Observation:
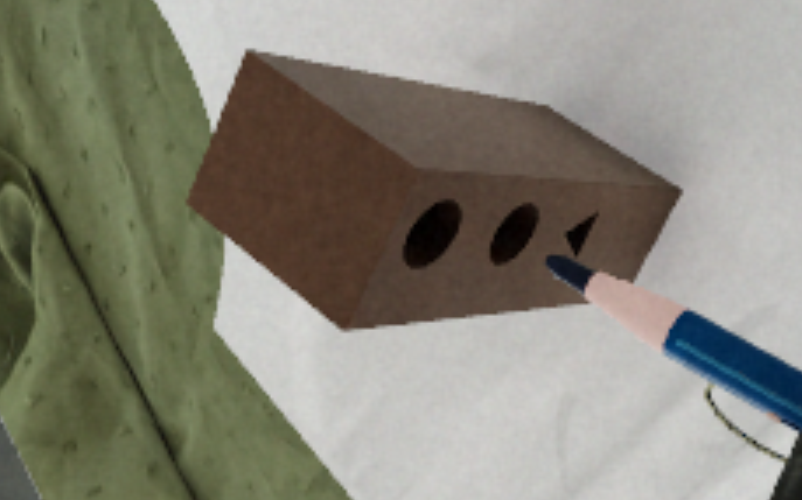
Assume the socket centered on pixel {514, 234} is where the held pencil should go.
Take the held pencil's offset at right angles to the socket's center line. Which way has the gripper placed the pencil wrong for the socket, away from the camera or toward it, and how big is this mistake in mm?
Toward the camera, 8.1 mm.
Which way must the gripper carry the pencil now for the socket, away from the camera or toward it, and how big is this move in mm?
Away from the camera, 8.1 mm.
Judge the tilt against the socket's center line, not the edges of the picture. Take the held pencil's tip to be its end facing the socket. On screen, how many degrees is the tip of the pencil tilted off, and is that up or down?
5°, down
